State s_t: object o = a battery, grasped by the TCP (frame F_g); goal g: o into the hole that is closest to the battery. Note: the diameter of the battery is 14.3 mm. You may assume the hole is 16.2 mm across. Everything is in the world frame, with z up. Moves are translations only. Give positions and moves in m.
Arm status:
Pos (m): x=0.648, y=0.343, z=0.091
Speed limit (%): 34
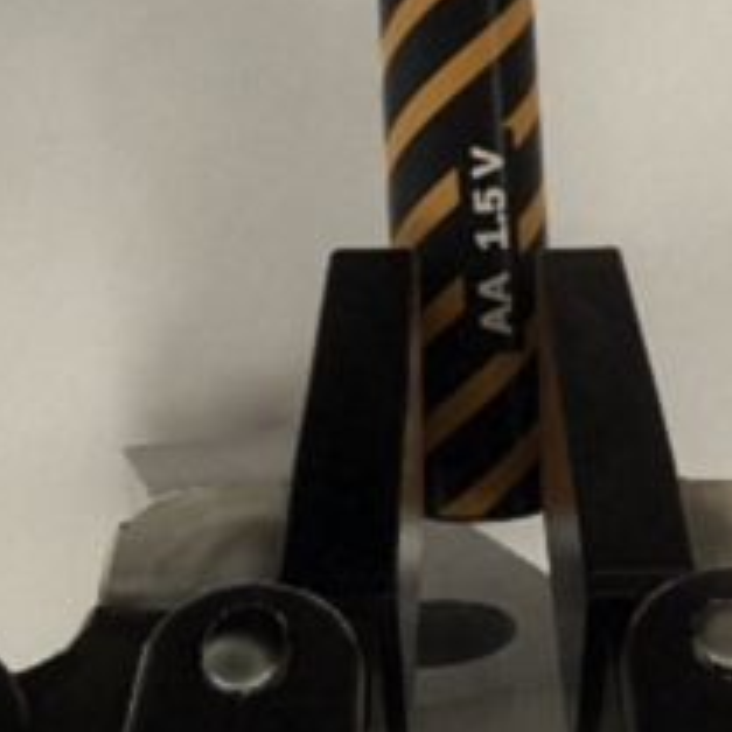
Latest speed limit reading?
34%

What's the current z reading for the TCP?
0.091
